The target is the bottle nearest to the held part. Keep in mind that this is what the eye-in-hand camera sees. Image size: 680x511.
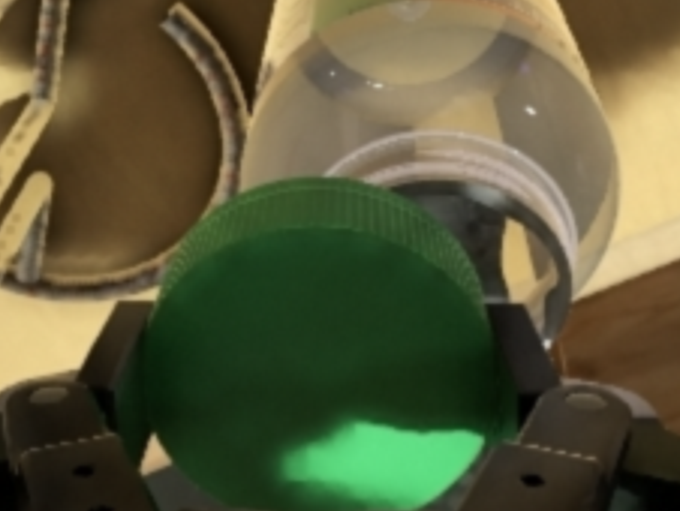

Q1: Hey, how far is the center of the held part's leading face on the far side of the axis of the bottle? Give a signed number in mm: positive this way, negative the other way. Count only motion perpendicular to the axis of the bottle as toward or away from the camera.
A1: 2
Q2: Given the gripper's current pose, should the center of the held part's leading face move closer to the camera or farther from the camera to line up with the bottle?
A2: closer
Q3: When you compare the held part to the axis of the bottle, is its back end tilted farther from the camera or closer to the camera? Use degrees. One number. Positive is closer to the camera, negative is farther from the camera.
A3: 7
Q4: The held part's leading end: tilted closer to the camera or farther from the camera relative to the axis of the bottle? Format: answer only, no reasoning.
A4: farther
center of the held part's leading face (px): x=320, y=326
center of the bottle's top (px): x=436, y=293
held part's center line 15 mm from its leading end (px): x=318, y=375
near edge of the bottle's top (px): x=438, y=177
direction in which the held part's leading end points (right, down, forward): [0.06, -0.33, 0.94]
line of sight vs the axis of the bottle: 37 degrees
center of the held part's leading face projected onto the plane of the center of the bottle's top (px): x=321, y=303
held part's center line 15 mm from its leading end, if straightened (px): x=316, y=384
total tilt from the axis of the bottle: 7 degrees
